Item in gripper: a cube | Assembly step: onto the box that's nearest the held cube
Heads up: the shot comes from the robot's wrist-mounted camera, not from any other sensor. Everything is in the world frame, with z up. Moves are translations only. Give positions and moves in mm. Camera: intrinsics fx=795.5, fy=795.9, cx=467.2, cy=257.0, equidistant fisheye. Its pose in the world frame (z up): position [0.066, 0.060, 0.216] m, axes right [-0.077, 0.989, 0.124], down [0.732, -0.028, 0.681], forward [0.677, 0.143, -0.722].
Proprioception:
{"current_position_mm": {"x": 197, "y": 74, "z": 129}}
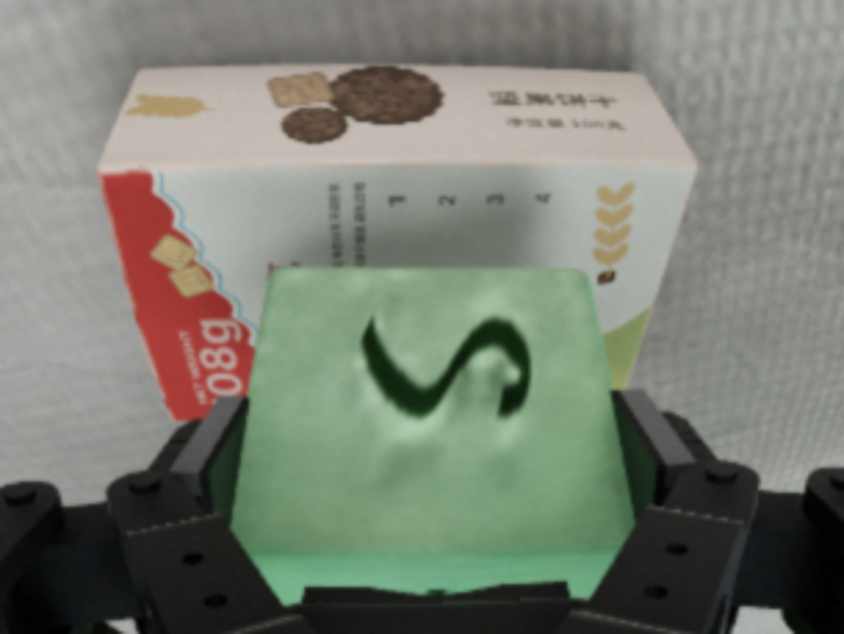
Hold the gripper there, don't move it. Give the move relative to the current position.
{"x": 0, "y": 0, "z": 0}
